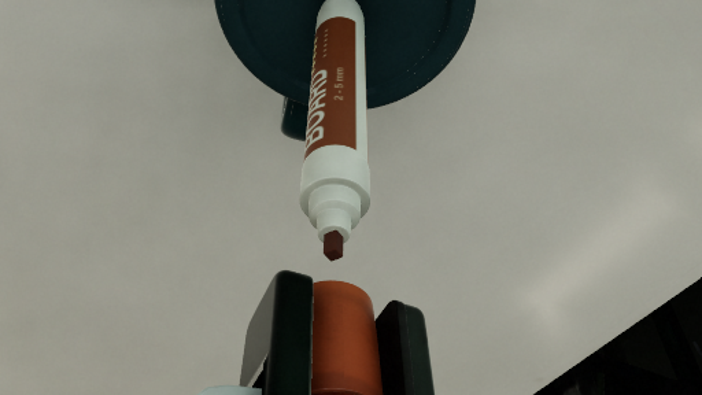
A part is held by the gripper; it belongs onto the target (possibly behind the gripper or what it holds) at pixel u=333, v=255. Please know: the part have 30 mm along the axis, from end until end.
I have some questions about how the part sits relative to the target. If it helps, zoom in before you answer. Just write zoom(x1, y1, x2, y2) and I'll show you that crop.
zoom(210, 165, 440, 395)
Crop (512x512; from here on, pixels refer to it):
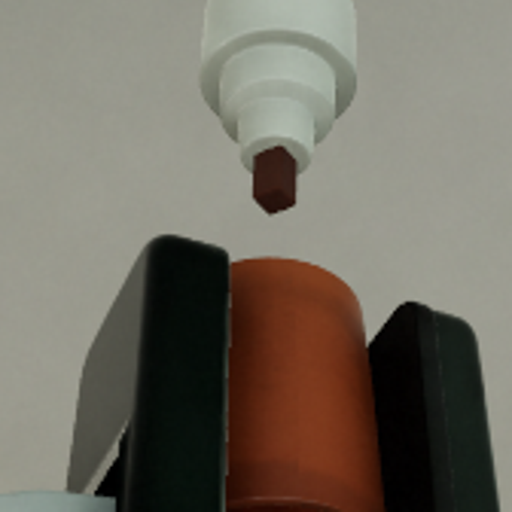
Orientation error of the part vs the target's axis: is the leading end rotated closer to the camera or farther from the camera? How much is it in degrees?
5° farther
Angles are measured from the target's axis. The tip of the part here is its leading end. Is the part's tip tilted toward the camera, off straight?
No.
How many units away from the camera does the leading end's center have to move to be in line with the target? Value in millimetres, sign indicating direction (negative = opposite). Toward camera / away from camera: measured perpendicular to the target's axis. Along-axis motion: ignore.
0
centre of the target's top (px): (274, 202)
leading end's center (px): (268, 319)
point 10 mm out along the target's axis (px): (271, 281)
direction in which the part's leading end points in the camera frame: [-0.03, -0.64, 0.77]
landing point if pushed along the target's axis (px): (272, 201)
